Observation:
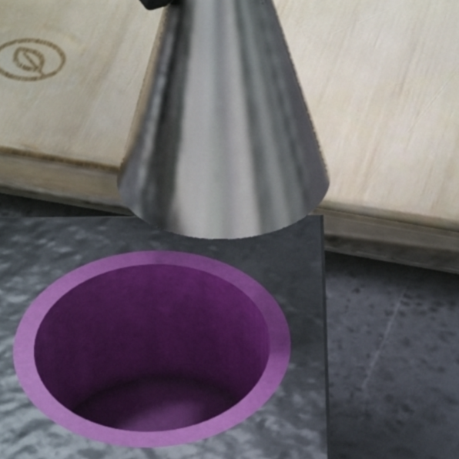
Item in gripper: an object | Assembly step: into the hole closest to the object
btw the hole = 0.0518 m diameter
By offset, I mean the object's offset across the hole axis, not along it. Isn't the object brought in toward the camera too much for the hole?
No

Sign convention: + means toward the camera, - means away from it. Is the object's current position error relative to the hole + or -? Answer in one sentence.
The error is -.

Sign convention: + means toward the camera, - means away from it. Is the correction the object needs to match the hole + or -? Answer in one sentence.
The correction is +.

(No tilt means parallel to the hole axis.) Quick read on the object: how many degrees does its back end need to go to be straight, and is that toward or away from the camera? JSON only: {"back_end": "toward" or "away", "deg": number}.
{"back_end": "toward", "deg": 7}

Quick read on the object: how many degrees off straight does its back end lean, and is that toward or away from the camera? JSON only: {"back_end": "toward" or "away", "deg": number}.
{"back_end": "away", "deg": 7}

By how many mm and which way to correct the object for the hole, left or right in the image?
17 mm left

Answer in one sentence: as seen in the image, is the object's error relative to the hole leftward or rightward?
Its error is rightward.

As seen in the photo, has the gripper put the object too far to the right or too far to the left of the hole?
It has put it too far to the right.
